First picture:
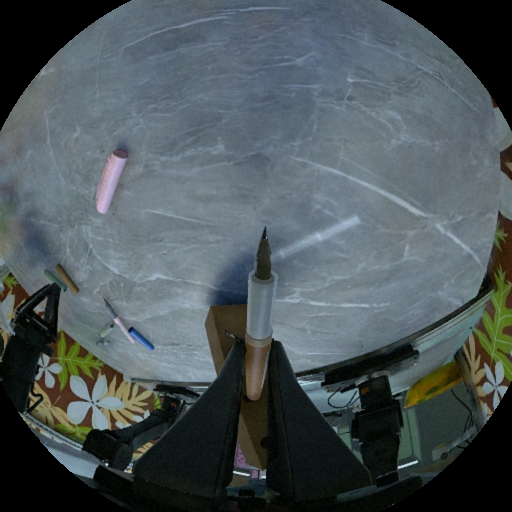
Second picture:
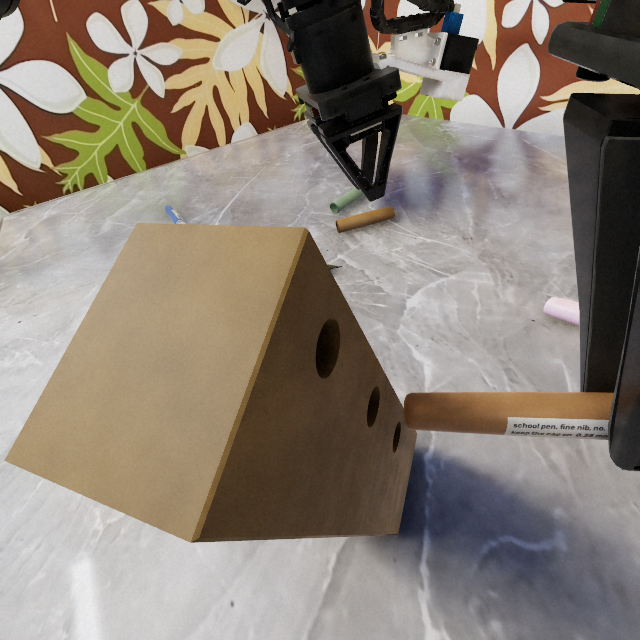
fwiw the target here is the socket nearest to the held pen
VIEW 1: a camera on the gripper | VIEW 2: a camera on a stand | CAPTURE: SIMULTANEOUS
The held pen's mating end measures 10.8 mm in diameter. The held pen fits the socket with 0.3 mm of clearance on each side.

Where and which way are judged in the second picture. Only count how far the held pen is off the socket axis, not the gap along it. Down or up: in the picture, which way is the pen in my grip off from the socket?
up
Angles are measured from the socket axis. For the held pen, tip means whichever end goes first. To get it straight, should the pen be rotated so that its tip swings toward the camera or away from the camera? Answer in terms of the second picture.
Away from the camera
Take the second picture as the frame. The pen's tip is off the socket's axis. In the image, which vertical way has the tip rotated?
Down
